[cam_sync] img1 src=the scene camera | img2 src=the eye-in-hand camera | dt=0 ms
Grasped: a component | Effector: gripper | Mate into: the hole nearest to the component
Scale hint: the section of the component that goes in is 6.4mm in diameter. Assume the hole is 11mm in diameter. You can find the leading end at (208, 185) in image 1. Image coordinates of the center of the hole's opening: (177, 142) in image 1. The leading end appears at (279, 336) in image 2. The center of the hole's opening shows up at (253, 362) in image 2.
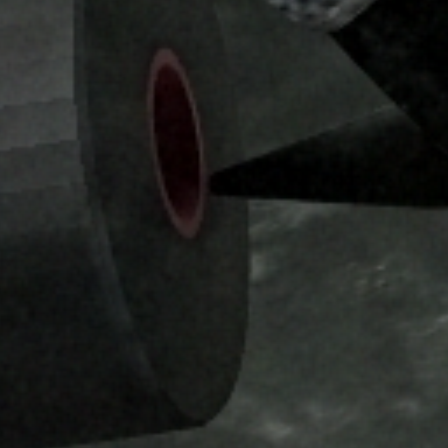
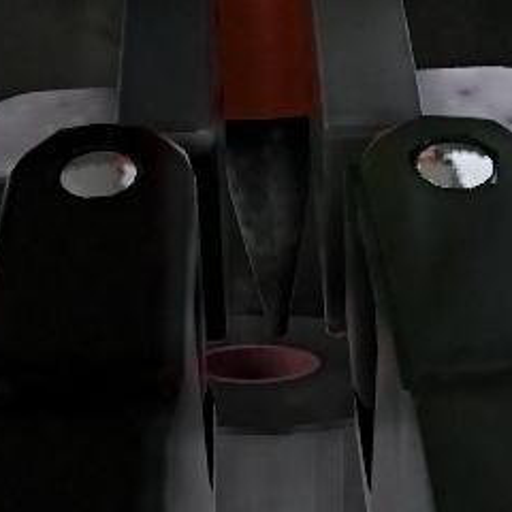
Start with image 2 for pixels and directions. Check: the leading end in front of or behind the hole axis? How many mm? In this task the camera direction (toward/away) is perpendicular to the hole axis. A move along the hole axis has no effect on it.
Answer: 2.3 mm behind
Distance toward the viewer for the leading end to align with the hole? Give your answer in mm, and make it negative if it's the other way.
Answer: 2.3
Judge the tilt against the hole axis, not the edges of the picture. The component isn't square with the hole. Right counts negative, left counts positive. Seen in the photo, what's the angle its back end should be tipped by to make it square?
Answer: -3°
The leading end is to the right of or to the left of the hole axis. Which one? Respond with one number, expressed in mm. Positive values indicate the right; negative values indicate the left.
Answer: 2.6
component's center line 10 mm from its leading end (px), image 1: (354, 162)
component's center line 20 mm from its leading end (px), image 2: (267, 136)
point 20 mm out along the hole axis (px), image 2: (250, 160)
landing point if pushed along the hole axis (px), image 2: (279, 356)
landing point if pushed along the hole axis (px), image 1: (179, 189)
